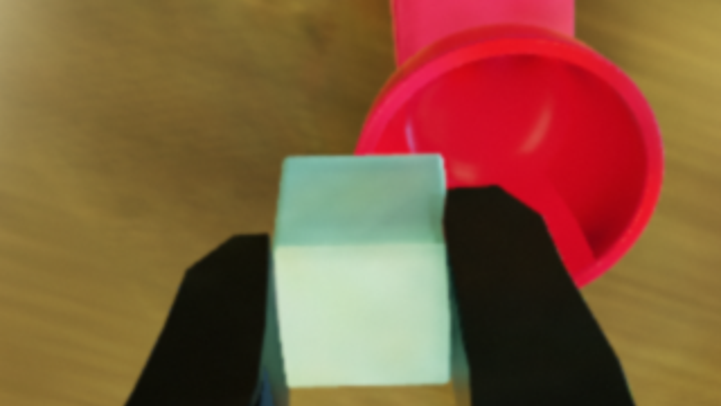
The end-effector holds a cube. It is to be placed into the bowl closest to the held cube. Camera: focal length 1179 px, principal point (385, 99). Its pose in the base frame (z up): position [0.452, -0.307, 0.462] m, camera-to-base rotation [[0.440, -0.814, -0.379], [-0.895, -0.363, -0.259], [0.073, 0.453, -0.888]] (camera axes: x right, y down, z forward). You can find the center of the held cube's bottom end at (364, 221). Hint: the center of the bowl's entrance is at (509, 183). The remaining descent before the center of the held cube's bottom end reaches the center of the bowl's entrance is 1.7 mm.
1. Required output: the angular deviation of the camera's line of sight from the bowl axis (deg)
33 deg
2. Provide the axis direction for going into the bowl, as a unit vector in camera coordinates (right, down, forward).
[-0.07, -0.45, 0.89]
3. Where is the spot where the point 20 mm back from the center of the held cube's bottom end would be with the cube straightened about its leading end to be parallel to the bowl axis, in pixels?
(373, 302)
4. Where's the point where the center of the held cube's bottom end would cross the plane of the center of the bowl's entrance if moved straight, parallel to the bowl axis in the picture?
(364, 214)
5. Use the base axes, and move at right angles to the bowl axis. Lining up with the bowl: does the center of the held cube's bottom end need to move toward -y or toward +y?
-y
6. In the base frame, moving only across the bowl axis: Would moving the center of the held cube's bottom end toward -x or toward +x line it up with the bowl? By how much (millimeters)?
+x, 13.7 mm
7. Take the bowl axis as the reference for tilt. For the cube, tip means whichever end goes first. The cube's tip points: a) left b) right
b
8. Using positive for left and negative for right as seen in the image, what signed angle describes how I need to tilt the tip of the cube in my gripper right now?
4°
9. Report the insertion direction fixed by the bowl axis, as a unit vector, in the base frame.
[0.00, 0.00, -1.00]
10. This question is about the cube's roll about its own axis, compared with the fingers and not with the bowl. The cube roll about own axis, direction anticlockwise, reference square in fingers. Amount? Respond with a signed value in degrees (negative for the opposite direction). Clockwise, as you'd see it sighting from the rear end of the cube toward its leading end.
-3
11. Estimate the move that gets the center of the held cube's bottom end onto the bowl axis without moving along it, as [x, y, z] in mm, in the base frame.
[13.7, -17.5, 0.0]
